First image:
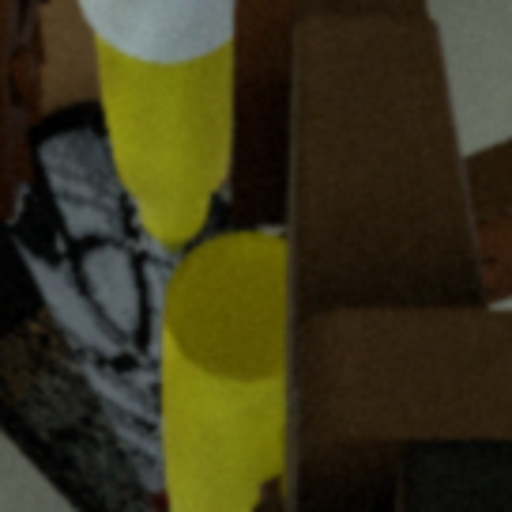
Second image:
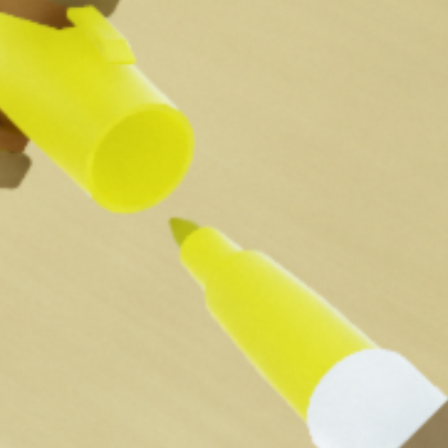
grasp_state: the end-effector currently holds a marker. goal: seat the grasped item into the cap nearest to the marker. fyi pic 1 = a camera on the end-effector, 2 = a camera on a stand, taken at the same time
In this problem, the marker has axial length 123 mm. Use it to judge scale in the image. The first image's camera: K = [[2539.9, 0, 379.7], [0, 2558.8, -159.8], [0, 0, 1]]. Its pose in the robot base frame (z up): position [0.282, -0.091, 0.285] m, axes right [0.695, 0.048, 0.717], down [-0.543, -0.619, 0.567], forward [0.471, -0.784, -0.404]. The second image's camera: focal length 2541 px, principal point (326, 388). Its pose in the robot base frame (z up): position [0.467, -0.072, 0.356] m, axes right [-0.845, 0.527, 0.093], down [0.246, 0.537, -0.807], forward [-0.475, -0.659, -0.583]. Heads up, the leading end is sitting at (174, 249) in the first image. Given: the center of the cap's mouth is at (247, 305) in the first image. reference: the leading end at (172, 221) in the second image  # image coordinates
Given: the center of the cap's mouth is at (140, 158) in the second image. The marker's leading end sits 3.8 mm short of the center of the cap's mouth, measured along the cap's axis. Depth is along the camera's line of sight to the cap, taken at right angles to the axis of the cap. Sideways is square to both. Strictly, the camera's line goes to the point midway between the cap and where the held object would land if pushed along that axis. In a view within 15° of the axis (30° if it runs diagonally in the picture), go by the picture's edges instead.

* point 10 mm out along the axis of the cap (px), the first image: (249, 243)
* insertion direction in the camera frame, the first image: [-0.06, 0.61, 0.79]
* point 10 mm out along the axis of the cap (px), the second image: (186, 203)
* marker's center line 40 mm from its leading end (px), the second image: (378, 419)
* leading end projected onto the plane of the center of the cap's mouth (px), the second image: (155, 203)
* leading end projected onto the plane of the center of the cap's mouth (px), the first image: (174, 272)

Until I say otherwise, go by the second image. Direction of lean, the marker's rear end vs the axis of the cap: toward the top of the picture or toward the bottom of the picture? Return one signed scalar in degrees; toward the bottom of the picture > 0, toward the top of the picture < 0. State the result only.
0

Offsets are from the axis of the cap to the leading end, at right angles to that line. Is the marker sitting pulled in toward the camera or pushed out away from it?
Pushed out away from the camera, 6 mm.

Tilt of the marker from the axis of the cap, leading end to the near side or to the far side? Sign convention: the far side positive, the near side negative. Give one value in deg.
0

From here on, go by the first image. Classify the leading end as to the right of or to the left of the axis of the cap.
left

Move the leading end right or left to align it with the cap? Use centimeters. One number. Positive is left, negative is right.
-0.6

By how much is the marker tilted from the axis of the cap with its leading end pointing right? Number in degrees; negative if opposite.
0
